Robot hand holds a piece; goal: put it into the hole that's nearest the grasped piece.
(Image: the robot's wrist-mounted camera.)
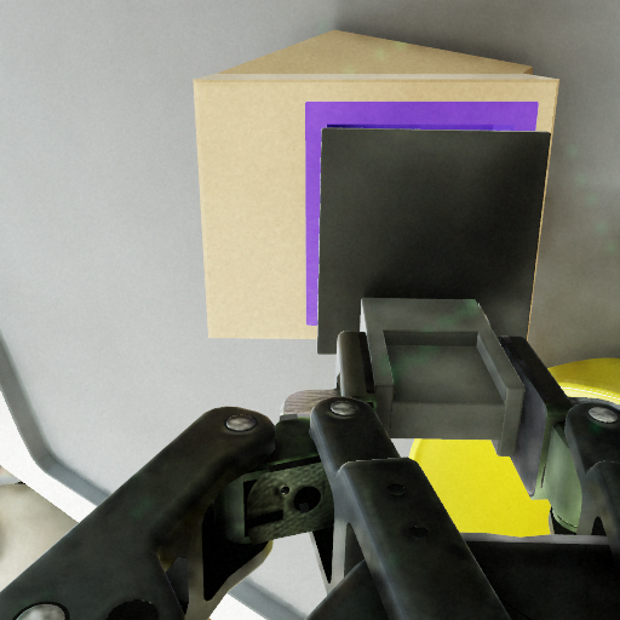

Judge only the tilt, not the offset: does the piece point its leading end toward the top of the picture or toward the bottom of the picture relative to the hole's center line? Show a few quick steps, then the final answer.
Leading end at (425, 243)
50 mm back along its center line: (460, 315)
If it were straight, that would be at (455, 309)
The difference has a component of 6.8 px toward the bottom of the picture
At about 4.55 px/mm, that's 6.8 / 4.55 = 1.5 mm
Its tail end leans asin(1.5 / 50) = 2° that way, so its leading end points toward the top of the picture
So: up

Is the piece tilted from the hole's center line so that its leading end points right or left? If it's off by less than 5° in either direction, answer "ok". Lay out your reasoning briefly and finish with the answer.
Leading end at (425, 243)
50 mm back along its center line: (460, 315)
If it were straight, that would be at (455, 309)
The difference has a component of 6.1 px right
At about 4.9 px/mm, that's 6.1 / 4.9 = 1.2 mm
Its tail end leans asin(1.2 / 50) = 1° that way, so its leading end points left
So: ok

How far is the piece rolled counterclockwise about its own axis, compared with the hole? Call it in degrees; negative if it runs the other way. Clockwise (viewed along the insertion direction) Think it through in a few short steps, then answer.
Across its leading end, its midline runs from (319, 241) to (531, 245)
Matched to the hole, that would run from (319, 243) to (532, 243)
So it's rolled about 1° clockwise
So: -1

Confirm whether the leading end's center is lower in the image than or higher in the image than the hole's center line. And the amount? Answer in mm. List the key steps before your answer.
Leading end at (425, 243), hole at (414, 221)
Gap along the axis ≈ 46.5 mm
Pushed straight in, it lands at (408, 206)
Its miss has a component of 15.4 px toward the top of the picture
Scale that way ≈ 2.93 px/mm
Offset = 15.4 / 2.93 = 5.3 mm
So: higher, 5.3 mm

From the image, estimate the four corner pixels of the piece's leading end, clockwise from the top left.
(321, 127), (548, 131), (517, 345), (317, 342)

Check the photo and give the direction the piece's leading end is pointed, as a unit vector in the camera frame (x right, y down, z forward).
[0.01, -0.39, 0.92]

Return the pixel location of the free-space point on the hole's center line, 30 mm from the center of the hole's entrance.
(425, 245)
